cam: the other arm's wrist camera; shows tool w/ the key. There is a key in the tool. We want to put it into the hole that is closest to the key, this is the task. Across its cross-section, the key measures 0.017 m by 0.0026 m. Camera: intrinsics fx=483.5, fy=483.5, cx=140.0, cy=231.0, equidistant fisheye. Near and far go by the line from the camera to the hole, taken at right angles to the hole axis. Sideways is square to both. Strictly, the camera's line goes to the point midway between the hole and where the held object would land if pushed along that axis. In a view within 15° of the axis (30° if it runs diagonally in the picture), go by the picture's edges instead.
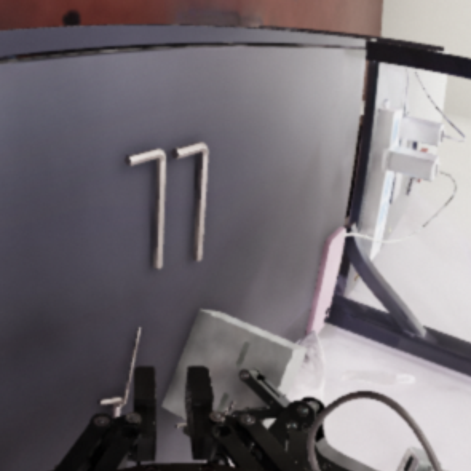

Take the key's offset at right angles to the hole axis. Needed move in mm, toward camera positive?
-5.1 mm
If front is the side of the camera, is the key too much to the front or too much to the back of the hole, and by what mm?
Too much to the front, 5.1 mm.
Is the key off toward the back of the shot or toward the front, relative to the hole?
Toward the front
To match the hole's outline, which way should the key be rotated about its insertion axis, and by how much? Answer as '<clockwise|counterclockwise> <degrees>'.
counterclockwise 15.8
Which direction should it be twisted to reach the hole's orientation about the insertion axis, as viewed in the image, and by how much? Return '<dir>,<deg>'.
counterclockwise,15.8
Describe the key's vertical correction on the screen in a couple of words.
Move it up
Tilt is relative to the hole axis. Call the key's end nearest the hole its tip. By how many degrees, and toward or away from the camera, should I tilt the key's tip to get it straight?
3.4 degrees, away from the camera.
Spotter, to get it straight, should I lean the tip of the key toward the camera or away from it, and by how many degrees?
Away from the camera, 3.4°
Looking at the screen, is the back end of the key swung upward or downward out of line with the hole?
upward
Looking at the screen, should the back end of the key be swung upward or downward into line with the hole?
downward
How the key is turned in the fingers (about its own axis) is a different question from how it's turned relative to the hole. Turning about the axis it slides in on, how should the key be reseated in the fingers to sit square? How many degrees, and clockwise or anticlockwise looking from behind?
14.9 degrees anticlockwise
